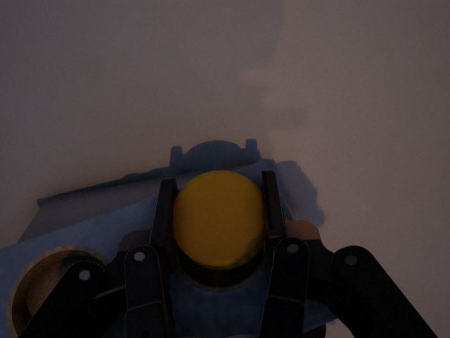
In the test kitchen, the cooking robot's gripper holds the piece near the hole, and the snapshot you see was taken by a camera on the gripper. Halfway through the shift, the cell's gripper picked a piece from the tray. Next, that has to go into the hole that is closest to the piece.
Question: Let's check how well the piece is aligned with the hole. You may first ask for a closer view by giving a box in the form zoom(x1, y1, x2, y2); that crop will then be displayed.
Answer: zoom(100, 140, 290, 330)
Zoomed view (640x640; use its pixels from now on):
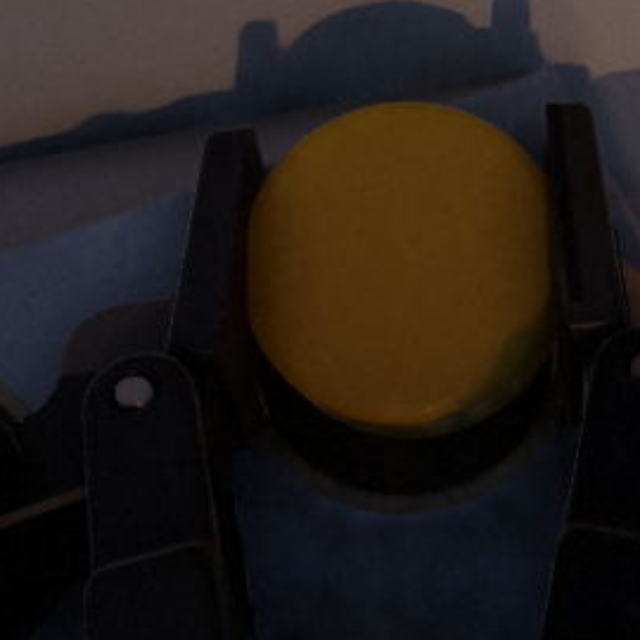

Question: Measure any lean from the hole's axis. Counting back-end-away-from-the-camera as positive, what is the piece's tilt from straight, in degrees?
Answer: -5.3 degrees

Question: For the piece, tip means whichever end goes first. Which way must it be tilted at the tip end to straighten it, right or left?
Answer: left

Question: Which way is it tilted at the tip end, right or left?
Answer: right

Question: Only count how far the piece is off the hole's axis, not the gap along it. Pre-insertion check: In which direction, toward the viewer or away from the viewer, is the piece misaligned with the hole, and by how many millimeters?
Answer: Away from the viewer, 6 mm

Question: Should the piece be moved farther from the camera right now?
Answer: No

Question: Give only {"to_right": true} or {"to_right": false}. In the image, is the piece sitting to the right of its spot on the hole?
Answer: {"to_right": true}

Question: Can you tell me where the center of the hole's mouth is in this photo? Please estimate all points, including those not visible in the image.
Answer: (404, 336)

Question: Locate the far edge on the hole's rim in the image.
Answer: (396, 195)

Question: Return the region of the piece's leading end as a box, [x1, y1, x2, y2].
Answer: [262, 141, 564, 439]

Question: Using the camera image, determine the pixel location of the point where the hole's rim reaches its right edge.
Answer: (557, 327)

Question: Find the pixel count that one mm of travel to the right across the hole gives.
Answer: 7.2

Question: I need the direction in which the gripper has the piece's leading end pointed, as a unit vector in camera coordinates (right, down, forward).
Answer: [0.08, 0.39, 0.92]

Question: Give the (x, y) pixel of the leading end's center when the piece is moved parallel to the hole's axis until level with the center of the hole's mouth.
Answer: (412, 294)

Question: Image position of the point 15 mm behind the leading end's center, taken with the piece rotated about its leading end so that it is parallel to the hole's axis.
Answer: (410, 242)
